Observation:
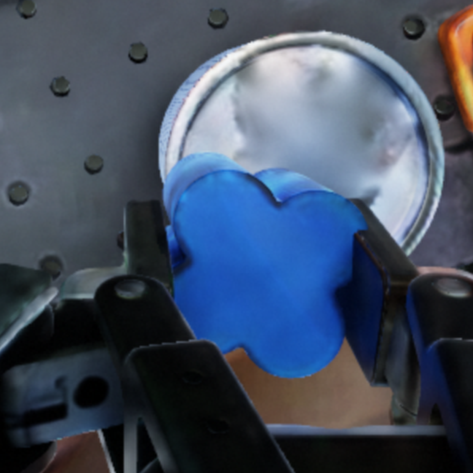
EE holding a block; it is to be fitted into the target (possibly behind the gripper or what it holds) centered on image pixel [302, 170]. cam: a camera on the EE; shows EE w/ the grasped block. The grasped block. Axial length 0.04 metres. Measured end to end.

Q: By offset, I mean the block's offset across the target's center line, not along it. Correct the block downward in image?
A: No
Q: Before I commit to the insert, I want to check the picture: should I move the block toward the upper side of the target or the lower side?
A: Move it toward the upper side in the picture.
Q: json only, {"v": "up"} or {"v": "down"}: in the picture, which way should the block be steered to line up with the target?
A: {"v": "up"}
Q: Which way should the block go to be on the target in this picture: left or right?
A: right
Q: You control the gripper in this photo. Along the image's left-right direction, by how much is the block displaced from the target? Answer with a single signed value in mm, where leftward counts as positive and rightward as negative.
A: +16.3 mm
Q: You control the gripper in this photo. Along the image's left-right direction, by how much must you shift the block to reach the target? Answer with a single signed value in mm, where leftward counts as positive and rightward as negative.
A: -16.3 mm
